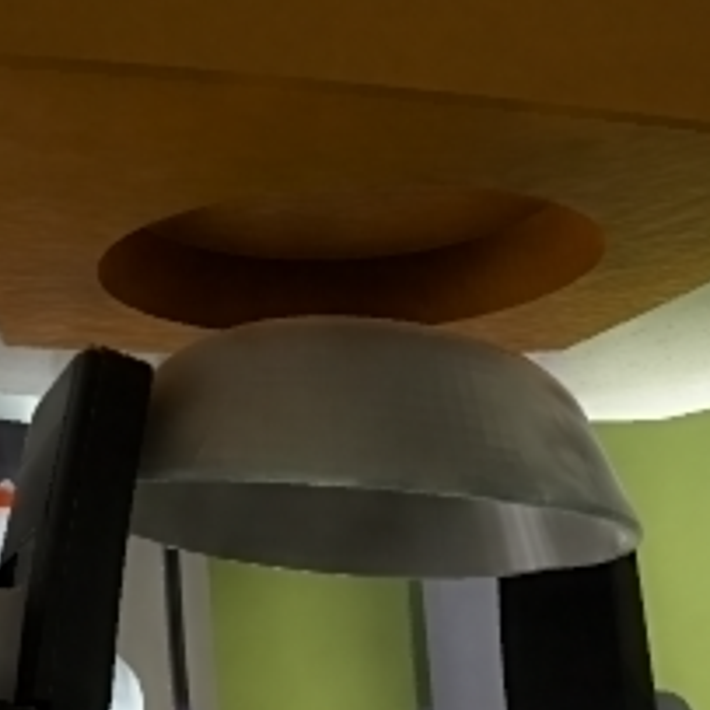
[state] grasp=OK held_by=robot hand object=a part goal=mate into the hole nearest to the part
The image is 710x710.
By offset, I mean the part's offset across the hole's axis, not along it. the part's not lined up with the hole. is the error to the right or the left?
to the right
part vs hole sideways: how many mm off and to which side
0.9 mm, right
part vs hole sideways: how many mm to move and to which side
0.9 mm, left
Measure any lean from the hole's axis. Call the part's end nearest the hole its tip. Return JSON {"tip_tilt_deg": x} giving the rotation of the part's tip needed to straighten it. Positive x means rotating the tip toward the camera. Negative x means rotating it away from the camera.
{"tip_tilt_deg": 10}
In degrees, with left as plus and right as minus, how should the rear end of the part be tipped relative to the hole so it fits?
-8°
